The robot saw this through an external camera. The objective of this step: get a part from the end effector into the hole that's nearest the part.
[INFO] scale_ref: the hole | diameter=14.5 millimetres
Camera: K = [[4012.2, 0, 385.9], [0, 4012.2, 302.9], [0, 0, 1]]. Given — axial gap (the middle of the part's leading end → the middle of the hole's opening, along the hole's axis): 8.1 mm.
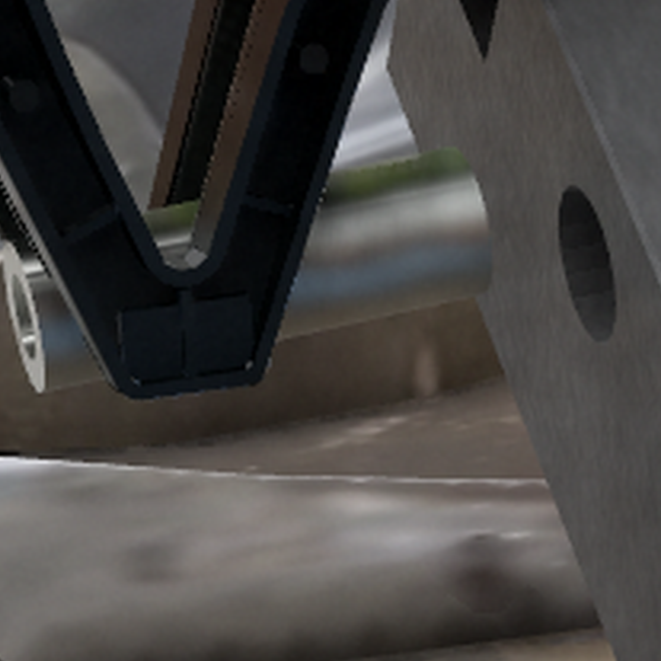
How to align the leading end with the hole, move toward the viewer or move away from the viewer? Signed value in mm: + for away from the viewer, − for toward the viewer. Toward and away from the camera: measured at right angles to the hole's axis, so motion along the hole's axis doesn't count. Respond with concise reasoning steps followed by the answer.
Leading end at (466, 220), hole at (586, 264)
Gap along the axis ≈ 8.1 mm
Pushed straight in, it lands at (549, 203)
Its miss has a component of 24.3 px away from the viewer
Scale that way ≈ 3.24 px/mm
Offset = 24.3 / 3.24 = 7.5 mm
Answer: -7.5
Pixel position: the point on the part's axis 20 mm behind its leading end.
(258, 265)
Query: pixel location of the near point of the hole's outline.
(611, 260)
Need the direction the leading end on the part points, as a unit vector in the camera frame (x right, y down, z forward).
[0.95, -0.21, 0.24]
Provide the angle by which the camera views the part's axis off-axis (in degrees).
74
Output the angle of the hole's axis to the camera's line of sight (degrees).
73
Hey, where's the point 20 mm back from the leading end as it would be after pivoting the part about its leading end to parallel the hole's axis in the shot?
(258, 263)
